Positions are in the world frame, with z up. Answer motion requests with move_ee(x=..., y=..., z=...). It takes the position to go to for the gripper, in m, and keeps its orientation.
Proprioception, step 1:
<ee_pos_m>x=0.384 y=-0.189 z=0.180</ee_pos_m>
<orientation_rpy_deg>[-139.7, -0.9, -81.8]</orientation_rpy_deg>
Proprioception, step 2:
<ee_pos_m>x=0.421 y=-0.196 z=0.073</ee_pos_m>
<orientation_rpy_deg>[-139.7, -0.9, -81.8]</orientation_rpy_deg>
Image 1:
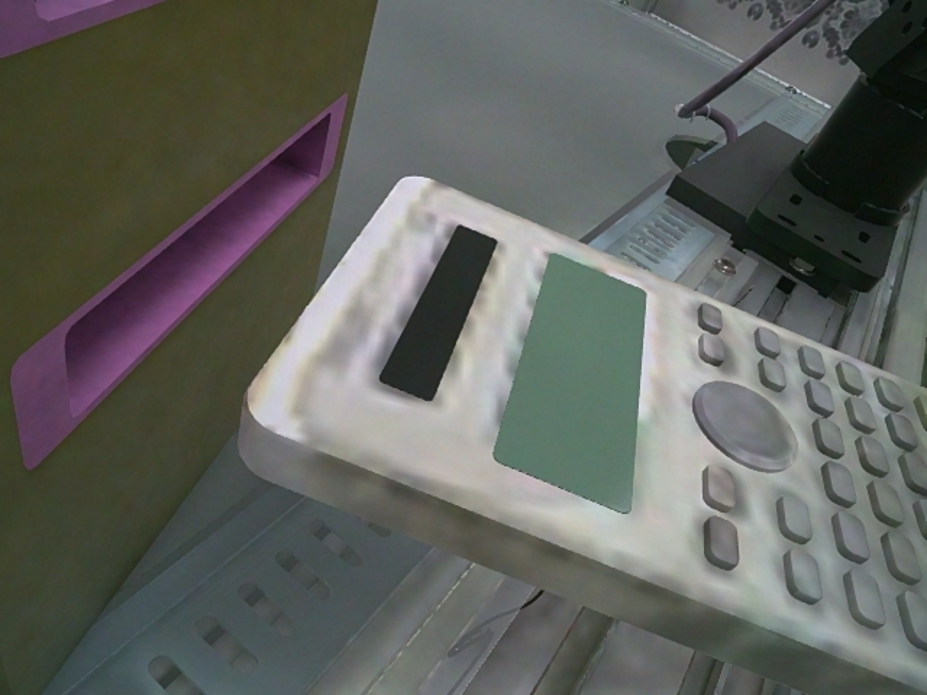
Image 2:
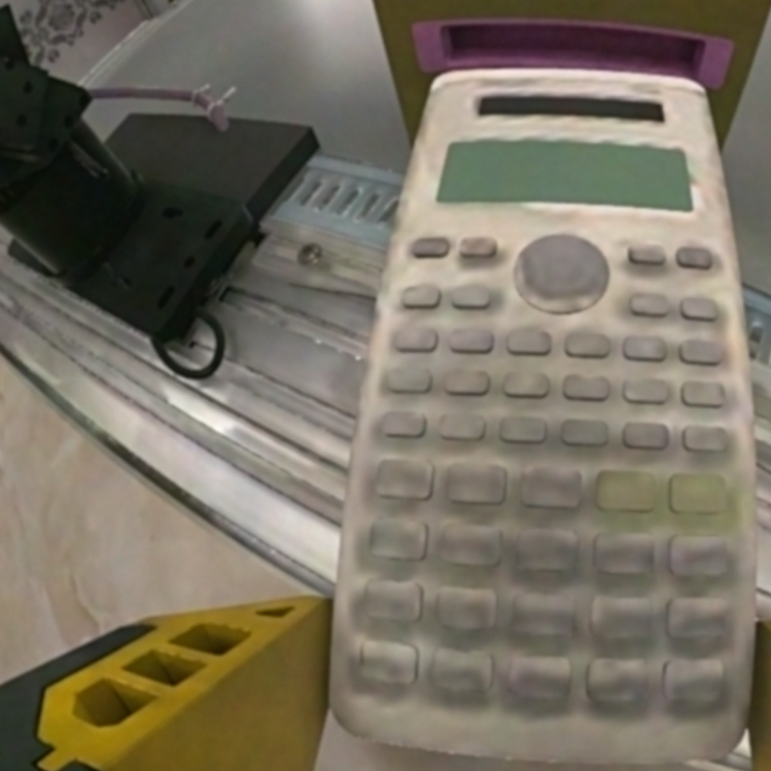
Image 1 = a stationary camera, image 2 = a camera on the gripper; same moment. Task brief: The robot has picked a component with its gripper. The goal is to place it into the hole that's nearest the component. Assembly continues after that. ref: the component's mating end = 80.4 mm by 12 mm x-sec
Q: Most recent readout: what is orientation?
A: [-139.7, -0.9, -81.8]

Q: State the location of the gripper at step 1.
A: x=0.384 y=-0.189 z=0.180

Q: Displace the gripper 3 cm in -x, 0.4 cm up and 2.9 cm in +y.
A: move_ee(x=0.391, y=-0.167, z=0.077)
